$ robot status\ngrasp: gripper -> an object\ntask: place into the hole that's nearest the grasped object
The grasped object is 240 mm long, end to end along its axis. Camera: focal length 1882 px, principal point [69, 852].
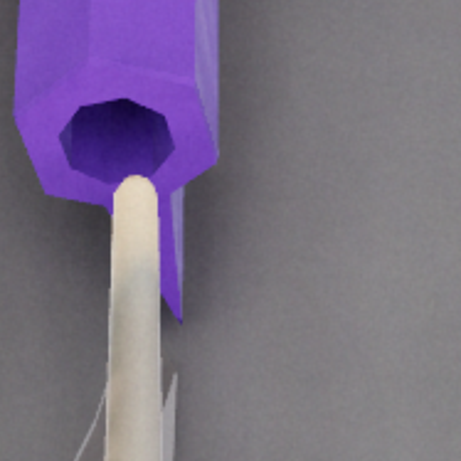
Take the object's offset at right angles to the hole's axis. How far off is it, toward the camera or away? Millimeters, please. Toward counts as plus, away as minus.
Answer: +2.0 mm
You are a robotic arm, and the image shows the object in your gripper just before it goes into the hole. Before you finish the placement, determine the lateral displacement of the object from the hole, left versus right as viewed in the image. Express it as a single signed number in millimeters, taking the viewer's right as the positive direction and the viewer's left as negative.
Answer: +1.5 mm
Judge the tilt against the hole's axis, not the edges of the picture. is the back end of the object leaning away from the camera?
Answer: yes
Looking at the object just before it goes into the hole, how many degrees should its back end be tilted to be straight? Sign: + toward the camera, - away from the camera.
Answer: +3°
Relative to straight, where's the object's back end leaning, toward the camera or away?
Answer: It's leaning away from the camera.
